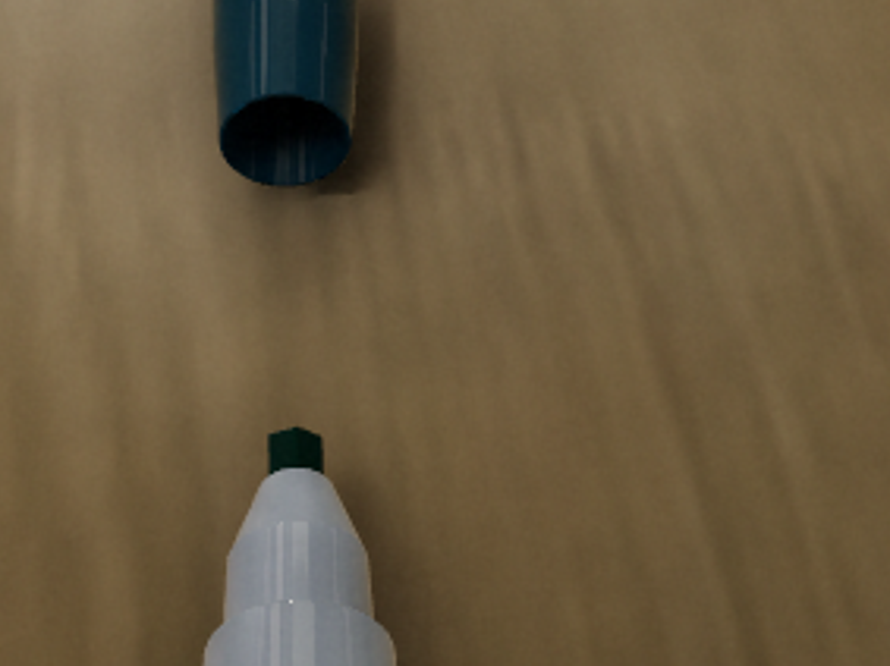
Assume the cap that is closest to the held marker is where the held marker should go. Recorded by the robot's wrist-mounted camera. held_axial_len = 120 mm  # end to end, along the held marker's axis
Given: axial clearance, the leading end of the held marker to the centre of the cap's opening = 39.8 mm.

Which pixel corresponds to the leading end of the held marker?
(289,429)
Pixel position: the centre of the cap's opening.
(285,141)
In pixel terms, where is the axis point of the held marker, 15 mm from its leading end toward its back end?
(291,565)
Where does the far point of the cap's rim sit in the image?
(285,185)
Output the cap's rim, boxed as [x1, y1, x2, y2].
[223, 96, 347, 184]
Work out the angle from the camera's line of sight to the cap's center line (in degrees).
45
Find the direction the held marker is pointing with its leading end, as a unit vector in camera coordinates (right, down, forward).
[-0.03, -0.68, 0.73]
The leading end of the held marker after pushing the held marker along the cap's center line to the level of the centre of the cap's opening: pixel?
(288,120)
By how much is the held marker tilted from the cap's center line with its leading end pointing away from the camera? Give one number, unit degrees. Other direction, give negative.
3
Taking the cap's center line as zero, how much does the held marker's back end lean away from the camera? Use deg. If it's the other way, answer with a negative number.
-3
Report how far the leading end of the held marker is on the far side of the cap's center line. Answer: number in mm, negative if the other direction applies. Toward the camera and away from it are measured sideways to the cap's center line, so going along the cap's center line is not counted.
-3.1
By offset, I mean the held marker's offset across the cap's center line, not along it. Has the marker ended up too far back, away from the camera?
No
